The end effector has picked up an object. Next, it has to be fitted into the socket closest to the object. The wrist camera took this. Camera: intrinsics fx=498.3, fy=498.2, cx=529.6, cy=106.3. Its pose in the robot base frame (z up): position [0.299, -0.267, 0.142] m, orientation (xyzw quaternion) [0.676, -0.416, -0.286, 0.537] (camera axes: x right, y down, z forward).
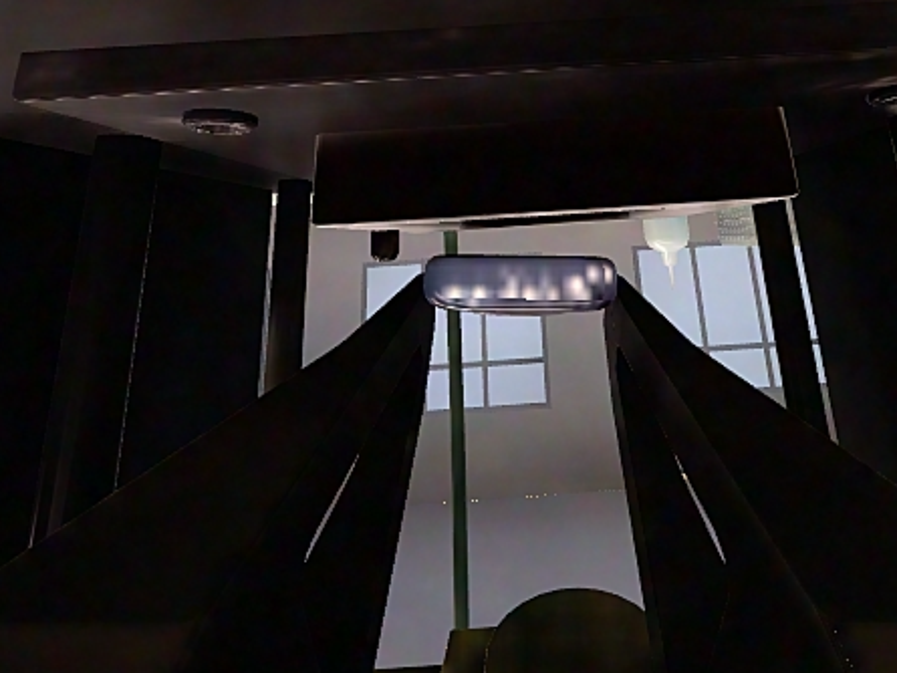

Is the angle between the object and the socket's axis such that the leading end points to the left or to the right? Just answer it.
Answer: right

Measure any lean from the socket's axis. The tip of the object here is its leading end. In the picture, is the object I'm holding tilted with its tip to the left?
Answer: No

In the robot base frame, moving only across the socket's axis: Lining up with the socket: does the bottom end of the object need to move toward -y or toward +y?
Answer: -y

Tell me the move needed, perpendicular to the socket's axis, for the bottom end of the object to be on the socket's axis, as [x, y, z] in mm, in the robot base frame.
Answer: [4.1, -6.4, 0.0]

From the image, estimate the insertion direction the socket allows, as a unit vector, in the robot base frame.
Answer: [0.00, 0.00, -1.00]

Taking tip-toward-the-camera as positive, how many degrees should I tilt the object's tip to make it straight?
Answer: 4 degrees

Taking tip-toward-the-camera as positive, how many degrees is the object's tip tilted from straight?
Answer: -4 degrees

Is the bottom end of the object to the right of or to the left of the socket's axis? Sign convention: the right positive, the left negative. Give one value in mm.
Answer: -8

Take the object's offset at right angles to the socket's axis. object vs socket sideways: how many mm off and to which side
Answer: 8 mm, left

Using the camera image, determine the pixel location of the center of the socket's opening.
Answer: (549, 220)

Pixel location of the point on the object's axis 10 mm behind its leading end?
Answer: (518, 305)

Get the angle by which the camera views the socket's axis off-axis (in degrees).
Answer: 88°

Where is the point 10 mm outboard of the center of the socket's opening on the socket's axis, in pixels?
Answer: (552, 265)

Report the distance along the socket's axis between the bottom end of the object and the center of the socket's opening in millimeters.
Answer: 8 mm

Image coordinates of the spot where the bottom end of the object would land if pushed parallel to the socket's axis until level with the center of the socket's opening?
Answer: (517, 222)
